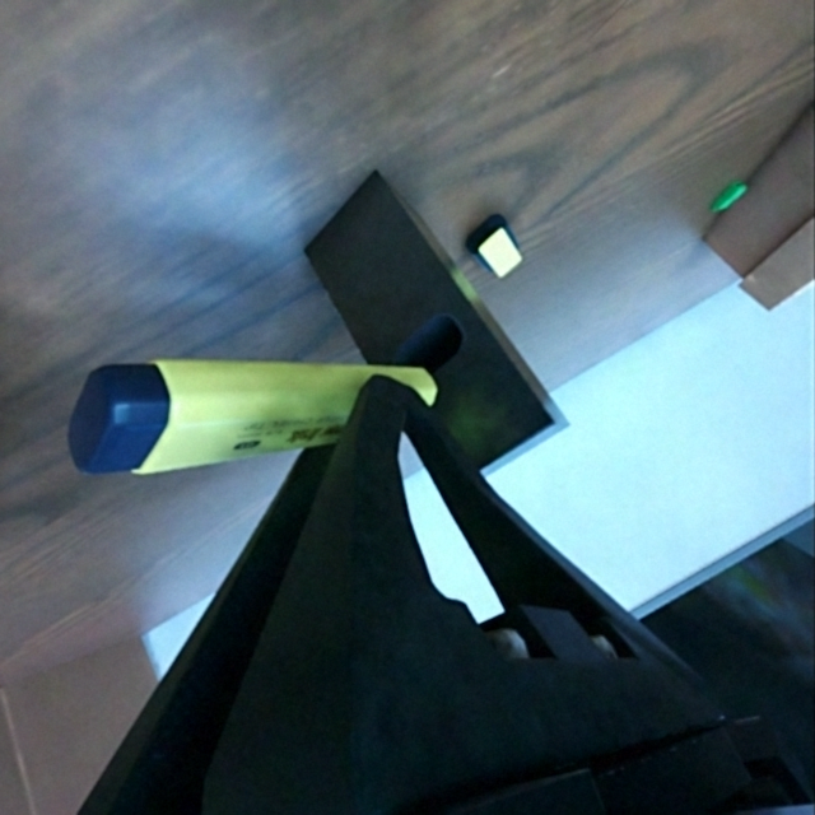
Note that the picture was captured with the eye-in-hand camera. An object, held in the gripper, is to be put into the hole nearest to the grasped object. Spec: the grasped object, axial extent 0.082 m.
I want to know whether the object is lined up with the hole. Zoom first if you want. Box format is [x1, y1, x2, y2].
[120, 240, 550, 670]
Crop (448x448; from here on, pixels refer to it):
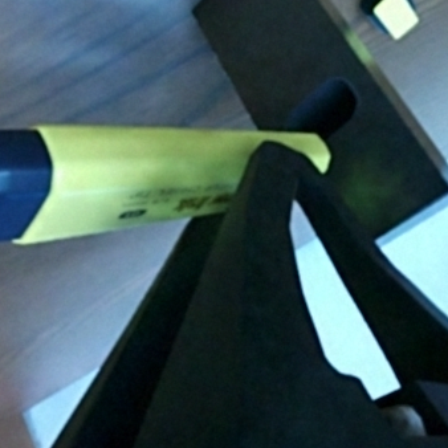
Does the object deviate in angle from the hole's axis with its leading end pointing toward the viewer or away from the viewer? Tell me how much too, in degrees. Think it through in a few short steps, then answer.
If it were straight, the object would be seen about 30° from end-on
It's seen about 34° from end-on
Its rear end leans 34 - 30 = 4° away from the viewer, so its leading end points toward the viewer
=> toward, 4°
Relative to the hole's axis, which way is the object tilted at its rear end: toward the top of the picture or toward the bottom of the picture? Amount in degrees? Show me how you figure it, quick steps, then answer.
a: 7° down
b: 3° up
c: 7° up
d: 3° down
Leading end at [297, 167]
50 mm back along its center line: [159, 177]
If it were straight, that would be at [174, 150]
The difference has a component of 30.9 px toward the bottom of the picture
At about 4.91 px/mm, that's 30.9 / 4.91 = 6.3 mm
Its rear end leans asin(6.3 / 50) = 7° that way, so its leading end points toward the top of the picture
=> a
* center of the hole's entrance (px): [320, 115]
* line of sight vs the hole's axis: 28°
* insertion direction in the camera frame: [0.49, 0.05, 0.87]
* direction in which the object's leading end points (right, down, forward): [0.56, -0.05, 0.83]
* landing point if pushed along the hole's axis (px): [314, 170]
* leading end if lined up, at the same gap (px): [304, 108]
